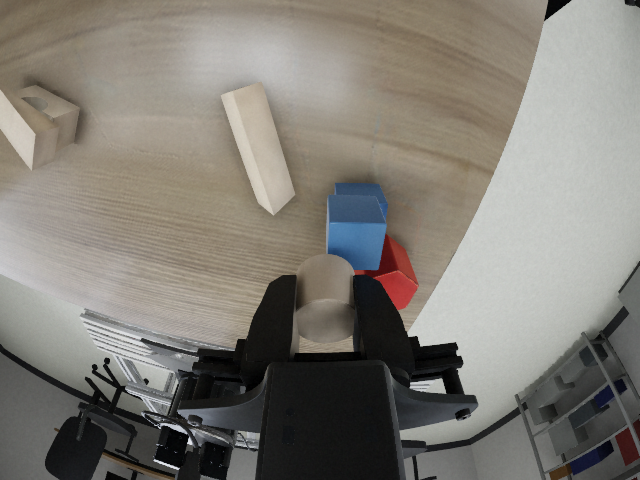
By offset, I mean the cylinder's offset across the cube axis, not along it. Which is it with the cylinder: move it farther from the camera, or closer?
Move it closer to the camera, 12.6 mm.
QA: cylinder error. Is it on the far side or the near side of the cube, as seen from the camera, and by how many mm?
Far side, 12.6 mm
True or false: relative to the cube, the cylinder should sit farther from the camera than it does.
False
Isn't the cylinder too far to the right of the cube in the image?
No
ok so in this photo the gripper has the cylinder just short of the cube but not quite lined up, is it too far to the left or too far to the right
too far to the left
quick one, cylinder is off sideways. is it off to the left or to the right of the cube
to the left
